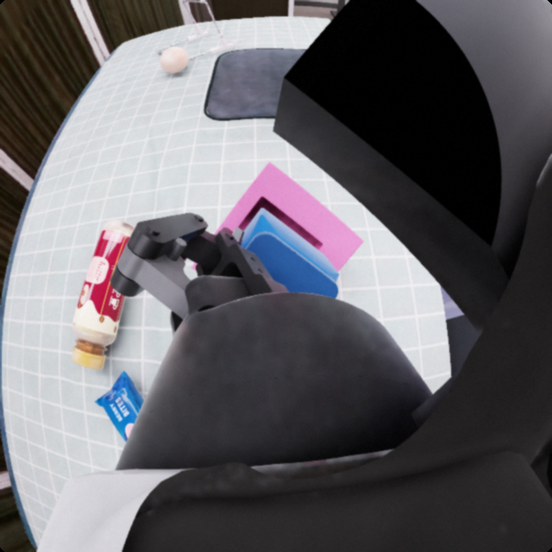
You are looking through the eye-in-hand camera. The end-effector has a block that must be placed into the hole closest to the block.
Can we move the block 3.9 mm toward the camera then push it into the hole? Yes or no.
Yes. It's already straight, so go ahead.
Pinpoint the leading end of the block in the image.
(270, 264)
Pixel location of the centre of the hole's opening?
(269, 251)
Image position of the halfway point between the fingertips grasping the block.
(271, 269)
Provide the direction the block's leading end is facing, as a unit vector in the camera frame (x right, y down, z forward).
[-0.04, -0.36, 0.93]
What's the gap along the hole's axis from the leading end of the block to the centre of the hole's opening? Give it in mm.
Can't tell exactly from this far: about 4 to 27 mm. A closer look would settle it.
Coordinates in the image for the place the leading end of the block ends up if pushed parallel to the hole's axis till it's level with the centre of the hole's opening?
(268, 255)
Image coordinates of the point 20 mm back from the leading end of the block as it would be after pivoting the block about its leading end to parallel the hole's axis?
(271, 273)
